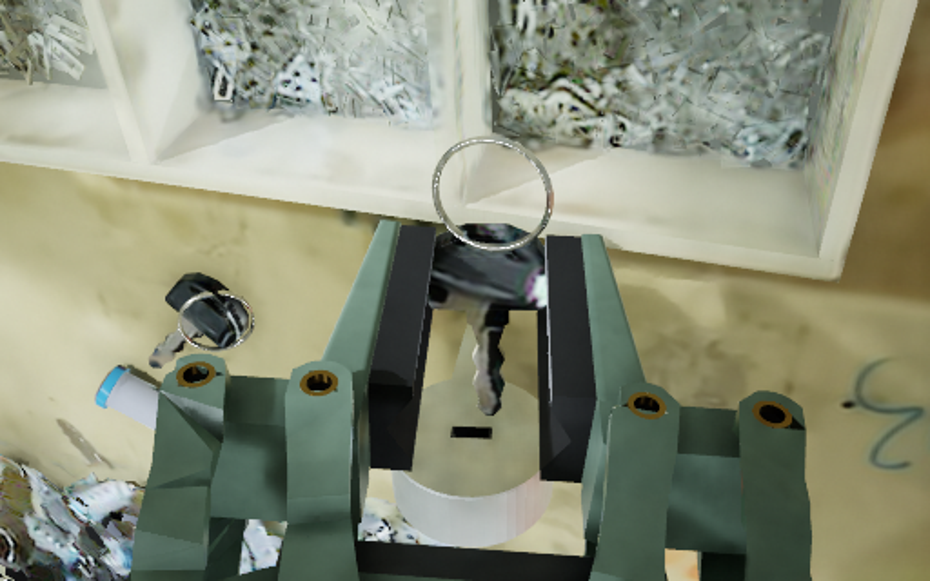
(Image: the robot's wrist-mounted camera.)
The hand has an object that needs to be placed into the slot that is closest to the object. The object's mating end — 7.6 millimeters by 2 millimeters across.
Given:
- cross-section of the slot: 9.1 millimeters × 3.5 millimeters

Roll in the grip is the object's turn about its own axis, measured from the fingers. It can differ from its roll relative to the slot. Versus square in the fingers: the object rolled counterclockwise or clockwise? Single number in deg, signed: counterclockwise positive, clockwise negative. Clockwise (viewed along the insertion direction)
0
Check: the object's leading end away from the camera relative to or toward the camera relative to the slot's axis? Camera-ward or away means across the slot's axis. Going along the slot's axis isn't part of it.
Toward
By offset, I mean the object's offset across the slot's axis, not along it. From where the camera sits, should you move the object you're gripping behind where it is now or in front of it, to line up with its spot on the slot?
Behind
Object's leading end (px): x=489, y=413
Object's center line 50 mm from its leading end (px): x=486, y=248
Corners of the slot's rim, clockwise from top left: x=454, y=426, x=489, y=428, x=489, y=438, x=453, y=436
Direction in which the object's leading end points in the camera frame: [0.03, 0.78, 0.62]
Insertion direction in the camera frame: [0.02, 0.80, 0.60]
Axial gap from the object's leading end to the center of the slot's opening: 9.3 mm
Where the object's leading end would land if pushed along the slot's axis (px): x=490, y=439
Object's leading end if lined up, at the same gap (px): x=470, y=406
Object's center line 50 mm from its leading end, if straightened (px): x=488, y=244
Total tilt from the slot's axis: 2 degrees
